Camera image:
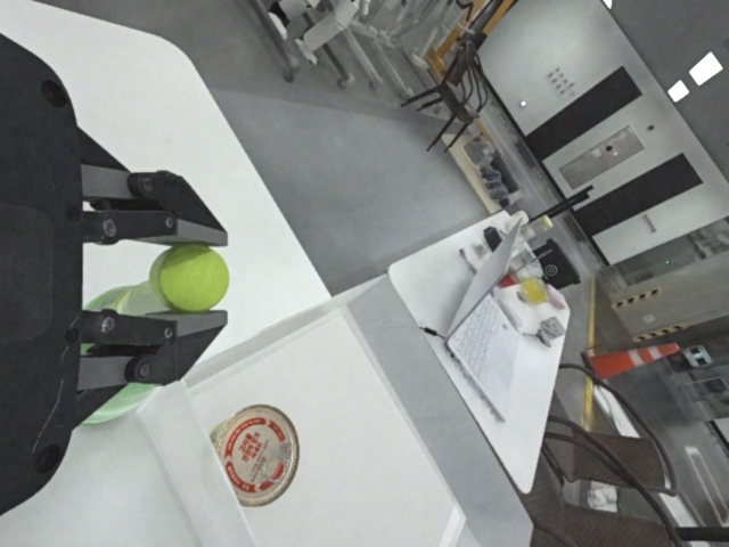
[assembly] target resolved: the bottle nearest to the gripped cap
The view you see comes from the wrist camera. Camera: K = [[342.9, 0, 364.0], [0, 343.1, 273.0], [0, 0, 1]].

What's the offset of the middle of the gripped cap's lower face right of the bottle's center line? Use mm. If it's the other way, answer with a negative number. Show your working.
Lower end at (186, 278), bottle at (159, 303)
Gap along the axis ≈ 26.8 mm
Pushed straight on, it lands at (167, 302)
Its miss has a component of 7.1 px right
Scale that way ≈ 2.27 px/mm
Offset = 7.1 / 2.27 = 3.1 mm
=> +3.1

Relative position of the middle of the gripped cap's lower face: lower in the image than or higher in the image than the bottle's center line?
Higher

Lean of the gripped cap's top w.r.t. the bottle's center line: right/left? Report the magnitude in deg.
Right, 11 deg

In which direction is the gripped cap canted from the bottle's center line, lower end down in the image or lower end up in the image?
Up
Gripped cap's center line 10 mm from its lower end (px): (195, 278)
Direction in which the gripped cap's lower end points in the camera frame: [-0.74, 0.01, 0.68]
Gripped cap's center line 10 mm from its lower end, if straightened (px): (194, 268)
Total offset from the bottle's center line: 3.6 mm
